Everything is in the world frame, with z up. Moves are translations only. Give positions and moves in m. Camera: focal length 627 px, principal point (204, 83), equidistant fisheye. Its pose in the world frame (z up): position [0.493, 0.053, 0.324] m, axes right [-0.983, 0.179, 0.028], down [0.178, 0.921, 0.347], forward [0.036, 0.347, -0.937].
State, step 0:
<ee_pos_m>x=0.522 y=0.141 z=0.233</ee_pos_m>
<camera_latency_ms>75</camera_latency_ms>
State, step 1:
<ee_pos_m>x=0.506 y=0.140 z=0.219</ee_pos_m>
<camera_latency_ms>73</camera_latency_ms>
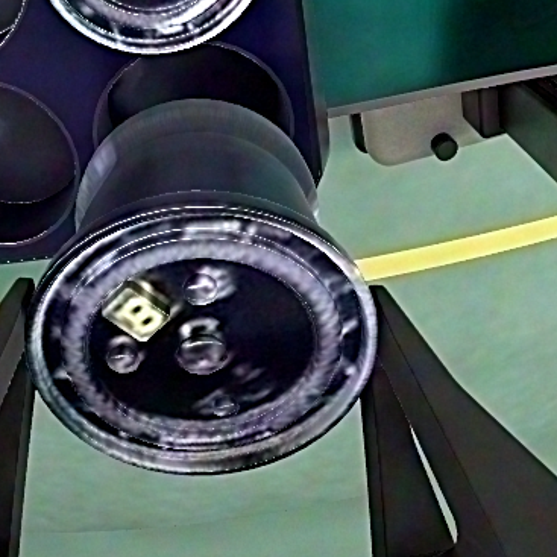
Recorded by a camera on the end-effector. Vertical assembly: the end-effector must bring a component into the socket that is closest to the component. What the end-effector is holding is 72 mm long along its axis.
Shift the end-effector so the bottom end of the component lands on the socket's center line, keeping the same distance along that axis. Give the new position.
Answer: x=0.506 y=0.140 z=0.219
